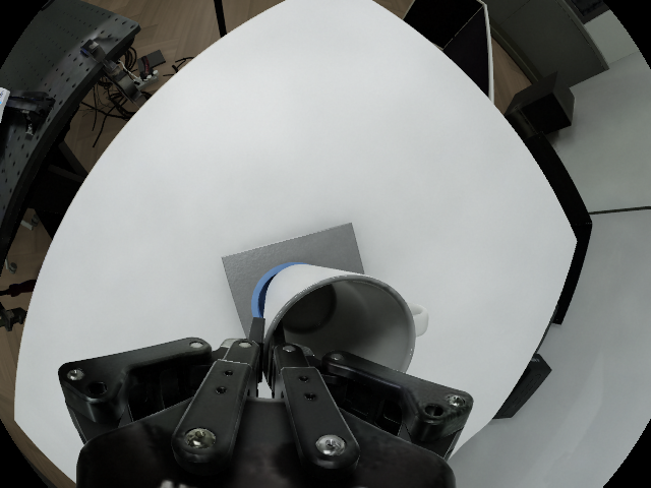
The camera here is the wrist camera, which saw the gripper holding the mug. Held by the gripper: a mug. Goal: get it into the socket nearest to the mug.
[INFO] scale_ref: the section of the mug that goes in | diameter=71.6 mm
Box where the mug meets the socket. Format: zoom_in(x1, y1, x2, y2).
zoom_in(230, 200, 410, 380)
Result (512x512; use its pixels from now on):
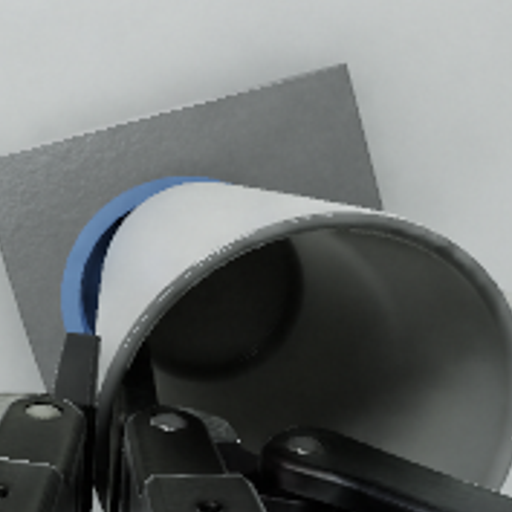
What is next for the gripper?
Swing the mug's rear end 4° to the left and 2° toward the top of the picture, pivoting on its leading end. Move the mug 5.4 mm to the left and 7.7 mm toward the bottom of the picture. Then slide it straight in.
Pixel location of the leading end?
(204, 282)
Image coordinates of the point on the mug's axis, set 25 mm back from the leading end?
(218, 301)
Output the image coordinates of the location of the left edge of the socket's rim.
(78, 303)
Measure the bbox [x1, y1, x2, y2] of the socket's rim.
[79, 194, 293, 402]
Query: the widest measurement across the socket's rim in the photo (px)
215
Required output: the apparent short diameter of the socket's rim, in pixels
207
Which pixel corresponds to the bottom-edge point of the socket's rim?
(189, 402)
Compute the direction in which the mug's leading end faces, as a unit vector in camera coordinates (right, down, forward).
[-0.26, -0.02, 0.96]
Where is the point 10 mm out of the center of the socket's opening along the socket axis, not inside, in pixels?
(189, 308)
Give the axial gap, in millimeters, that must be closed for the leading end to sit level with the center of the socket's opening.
Can't tell exactly from nearly end-on: about 0 to 17 mm. A look from the side would help.
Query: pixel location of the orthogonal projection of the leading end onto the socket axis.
(188, 304)
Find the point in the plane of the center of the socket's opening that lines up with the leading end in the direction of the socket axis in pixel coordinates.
(202, 280)
